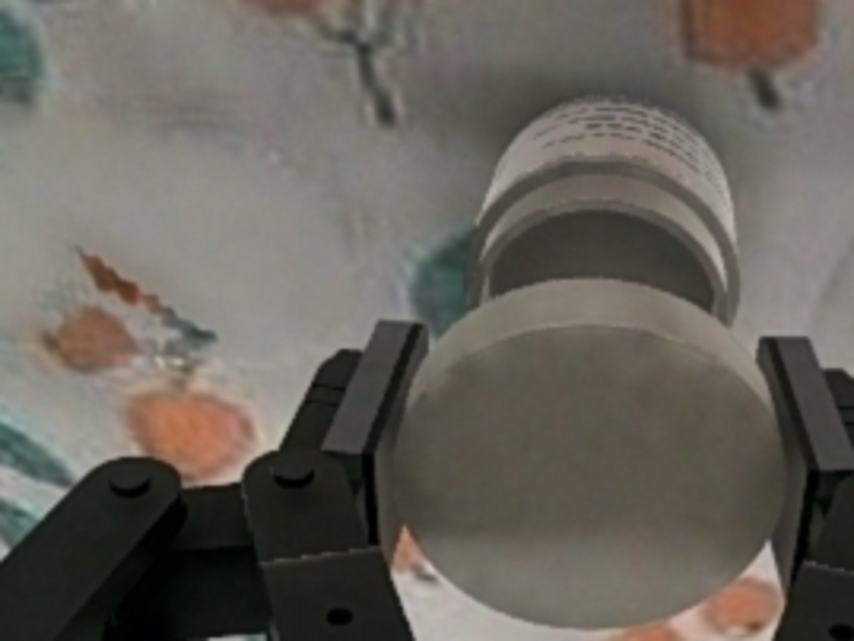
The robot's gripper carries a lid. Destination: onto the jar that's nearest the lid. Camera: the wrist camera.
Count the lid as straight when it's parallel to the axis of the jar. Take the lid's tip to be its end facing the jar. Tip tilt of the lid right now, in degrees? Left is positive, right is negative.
+3°
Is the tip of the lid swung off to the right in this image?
No.
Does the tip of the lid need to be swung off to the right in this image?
Yes.
